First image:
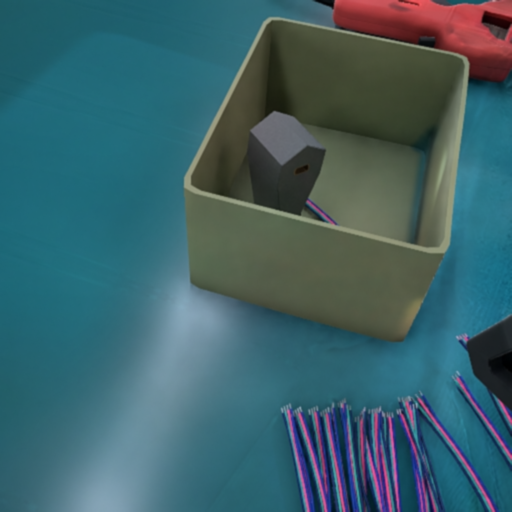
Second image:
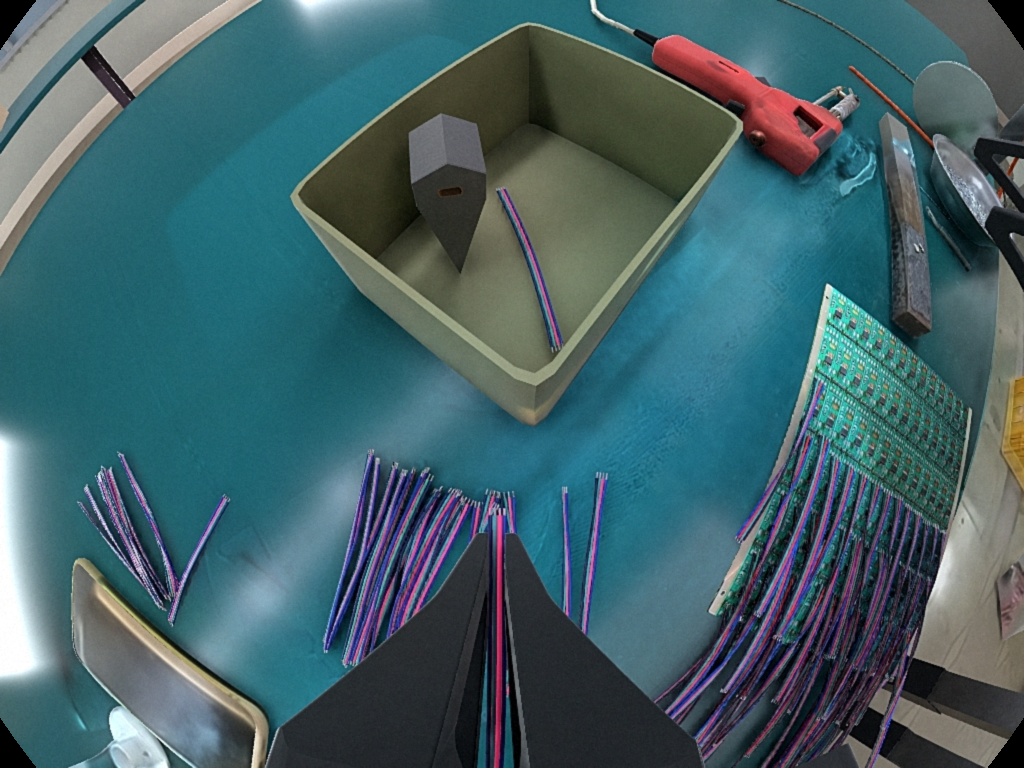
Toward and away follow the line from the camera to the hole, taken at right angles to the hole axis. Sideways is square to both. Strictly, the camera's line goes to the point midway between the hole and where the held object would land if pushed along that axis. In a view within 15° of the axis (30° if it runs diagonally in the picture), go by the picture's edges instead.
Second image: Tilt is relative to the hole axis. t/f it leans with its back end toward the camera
true
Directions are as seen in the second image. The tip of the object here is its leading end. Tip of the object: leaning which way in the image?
Right
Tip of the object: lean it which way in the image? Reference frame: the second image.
Left
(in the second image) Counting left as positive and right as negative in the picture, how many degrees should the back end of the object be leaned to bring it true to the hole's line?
-11°
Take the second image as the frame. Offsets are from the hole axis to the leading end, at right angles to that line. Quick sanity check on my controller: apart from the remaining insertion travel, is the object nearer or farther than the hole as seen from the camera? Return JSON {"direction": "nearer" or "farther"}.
{"direction": "nearer"}
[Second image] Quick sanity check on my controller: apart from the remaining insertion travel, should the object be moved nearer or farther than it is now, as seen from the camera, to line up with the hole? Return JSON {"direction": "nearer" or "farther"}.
{"direction": "farther"}
